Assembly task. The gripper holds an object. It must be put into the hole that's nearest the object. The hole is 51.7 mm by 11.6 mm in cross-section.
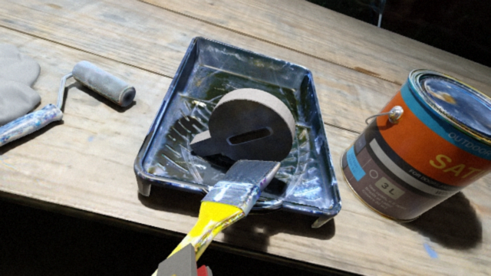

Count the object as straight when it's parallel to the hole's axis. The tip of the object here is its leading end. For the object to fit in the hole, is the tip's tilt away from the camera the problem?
Yes
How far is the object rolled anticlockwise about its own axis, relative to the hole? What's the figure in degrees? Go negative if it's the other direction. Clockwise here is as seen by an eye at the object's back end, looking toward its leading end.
-9
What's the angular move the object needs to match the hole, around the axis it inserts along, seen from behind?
9 degrees counterclockwise
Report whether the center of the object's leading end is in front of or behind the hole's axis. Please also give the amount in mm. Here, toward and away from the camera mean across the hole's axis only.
Behind, 1.7 mm
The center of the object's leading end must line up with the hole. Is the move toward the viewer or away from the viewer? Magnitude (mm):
Toward, 1.7 mm
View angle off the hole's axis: 44 degrees
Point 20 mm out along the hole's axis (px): (243, 148)
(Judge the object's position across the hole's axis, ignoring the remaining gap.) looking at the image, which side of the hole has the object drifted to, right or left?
right
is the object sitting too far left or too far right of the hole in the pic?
too far right
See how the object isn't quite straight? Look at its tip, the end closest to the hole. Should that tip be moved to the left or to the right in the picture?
Left
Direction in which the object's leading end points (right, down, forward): [0.49, -0.50, 0.72]
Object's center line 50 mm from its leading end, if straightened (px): (244, 202)
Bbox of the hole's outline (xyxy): [229, 128, 270, 144]
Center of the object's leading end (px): (259, 162)
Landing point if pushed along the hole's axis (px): (265, 144)
